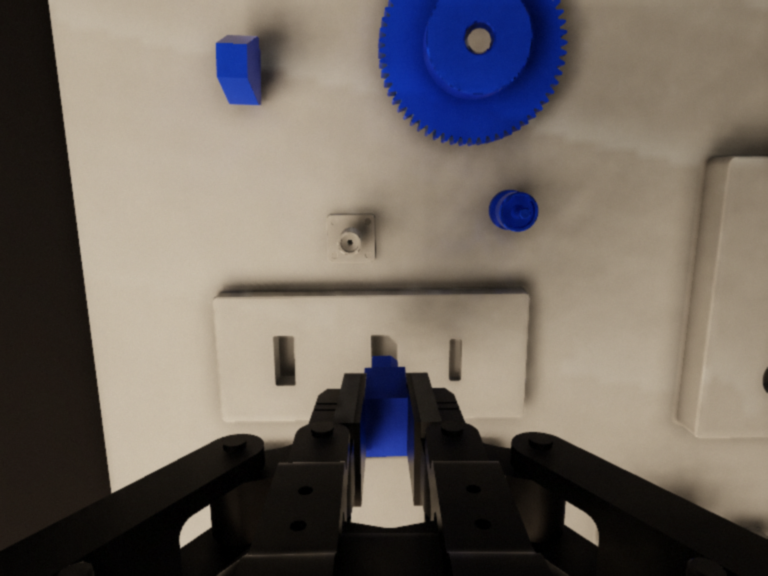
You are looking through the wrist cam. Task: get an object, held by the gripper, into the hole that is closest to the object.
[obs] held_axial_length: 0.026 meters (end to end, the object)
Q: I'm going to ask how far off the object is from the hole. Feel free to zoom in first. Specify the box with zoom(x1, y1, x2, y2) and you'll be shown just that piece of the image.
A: zoom(300, 270, 490, 460)
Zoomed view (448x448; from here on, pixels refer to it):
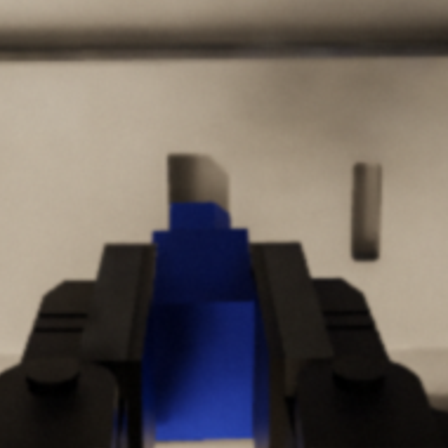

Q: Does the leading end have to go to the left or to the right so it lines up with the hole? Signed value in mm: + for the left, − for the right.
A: -0.2

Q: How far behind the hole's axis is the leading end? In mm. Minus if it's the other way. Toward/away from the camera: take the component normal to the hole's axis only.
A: -1.9

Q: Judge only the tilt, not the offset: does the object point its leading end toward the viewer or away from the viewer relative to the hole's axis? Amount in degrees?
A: 13 degrees toward

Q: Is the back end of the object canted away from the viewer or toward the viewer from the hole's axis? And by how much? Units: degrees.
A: 13 degrees away

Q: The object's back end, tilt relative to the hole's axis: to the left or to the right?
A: Left

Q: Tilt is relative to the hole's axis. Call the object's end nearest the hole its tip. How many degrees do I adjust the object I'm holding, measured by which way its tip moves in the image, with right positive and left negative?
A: -2°
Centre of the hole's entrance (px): (200, 210)
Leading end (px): (201, 252)
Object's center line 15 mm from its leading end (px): (202, 317)
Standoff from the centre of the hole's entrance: 22.6 mm
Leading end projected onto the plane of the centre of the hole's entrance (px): (197, 199)
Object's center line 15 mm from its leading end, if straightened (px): (204, 295)
